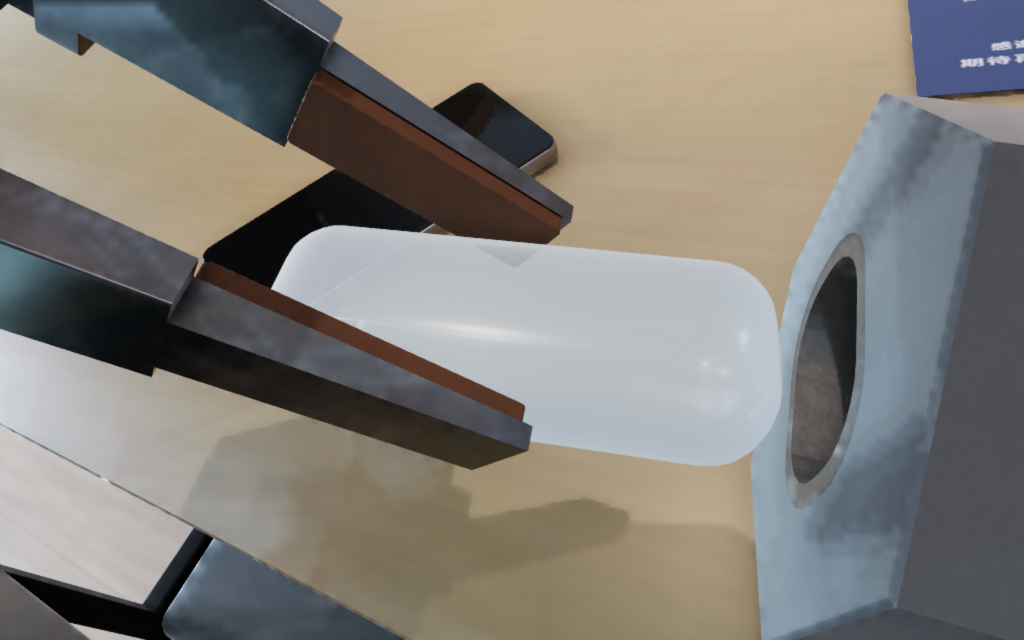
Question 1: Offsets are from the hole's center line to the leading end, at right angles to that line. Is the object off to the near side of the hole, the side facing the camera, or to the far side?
far
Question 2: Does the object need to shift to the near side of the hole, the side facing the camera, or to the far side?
near
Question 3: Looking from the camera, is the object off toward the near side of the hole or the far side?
Far side
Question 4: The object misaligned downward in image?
Yes
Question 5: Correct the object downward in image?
No
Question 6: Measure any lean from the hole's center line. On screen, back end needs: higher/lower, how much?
Higher, 6°
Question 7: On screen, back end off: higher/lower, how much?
Lower, 6°
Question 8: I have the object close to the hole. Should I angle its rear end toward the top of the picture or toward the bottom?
Top
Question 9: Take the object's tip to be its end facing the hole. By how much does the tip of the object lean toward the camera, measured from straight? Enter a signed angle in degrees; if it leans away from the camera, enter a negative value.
-4°
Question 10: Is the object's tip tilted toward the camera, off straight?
No.
